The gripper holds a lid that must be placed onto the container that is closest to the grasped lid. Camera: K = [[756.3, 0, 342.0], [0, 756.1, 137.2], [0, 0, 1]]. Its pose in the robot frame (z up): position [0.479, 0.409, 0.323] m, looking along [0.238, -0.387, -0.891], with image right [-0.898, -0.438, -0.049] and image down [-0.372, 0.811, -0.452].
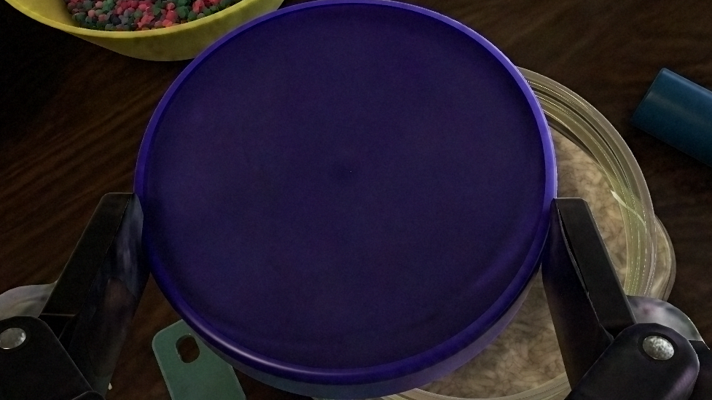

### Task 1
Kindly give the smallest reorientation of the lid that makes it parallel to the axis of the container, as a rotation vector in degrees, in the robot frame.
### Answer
[0, -2, 0]
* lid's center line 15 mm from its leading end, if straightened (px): (345, 165)
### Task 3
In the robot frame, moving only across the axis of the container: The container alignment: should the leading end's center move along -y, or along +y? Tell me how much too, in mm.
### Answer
-y, 9 mm
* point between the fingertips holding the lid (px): (343, 194)
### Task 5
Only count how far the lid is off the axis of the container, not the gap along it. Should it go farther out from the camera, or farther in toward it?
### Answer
Farther in toward the camera, 1 mm.
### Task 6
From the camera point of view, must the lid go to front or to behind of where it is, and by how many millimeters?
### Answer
To front, 1 mm
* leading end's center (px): (348, 191)
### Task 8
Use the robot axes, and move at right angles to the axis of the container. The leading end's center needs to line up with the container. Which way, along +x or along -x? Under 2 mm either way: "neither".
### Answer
-x
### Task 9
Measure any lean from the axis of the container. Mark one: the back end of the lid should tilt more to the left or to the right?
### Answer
right
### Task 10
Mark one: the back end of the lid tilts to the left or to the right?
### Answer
left
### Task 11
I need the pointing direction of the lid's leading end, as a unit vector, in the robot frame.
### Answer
[-0.03, 0.01, -1.00]
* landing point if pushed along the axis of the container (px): (349, 198)
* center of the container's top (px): (469, 213)
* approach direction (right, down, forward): [0.05, 0.45, 0.89]
